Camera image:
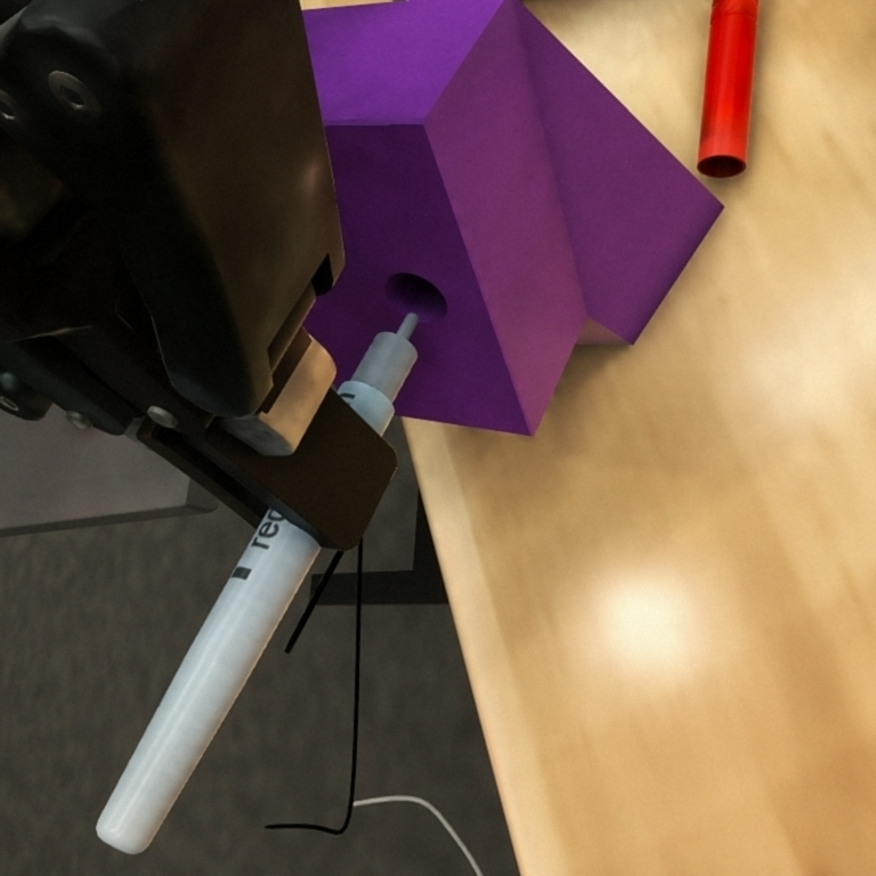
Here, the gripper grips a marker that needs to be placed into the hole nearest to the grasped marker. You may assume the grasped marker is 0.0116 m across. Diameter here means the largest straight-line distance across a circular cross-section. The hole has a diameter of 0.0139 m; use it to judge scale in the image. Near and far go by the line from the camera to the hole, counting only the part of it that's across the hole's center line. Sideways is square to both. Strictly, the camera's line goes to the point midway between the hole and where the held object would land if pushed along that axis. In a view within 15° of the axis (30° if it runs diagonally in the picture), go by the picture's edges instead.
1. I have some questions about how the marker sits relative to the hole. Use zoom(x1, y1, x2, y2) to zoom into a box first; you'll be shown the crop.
zoom(280, 240, 470, 430)
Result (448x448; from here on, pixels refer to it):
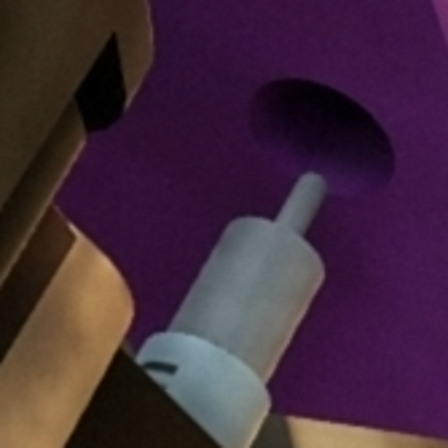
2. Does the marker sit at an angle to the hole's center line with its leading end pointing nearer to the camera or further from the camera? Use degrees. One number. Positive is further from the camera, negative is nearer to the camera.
-3
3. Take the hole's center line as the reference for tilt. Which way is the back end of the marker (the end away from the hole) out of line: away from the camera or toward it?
Away from the camera
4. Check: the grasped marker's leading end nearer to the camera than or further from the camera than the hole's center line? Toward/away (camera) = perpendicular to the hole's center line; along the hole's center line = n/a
further
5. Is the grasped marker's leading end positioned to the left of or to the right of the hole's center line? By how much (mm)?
right, 1.4 mm
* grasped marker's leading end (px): (318, 176)
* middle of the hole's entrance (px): (321, 138)
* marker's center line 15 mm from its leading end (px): (244, 307)
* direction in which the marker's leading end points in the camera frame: [0.40, -0.79, 0.46]
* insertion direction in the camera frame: [0.39, -0.77, 0.50]
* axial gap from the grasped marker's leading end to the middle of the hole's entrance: 1.8 mm
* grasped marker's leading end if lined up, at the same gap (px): (312, 153)
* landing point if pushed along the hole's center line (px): (326, 161)
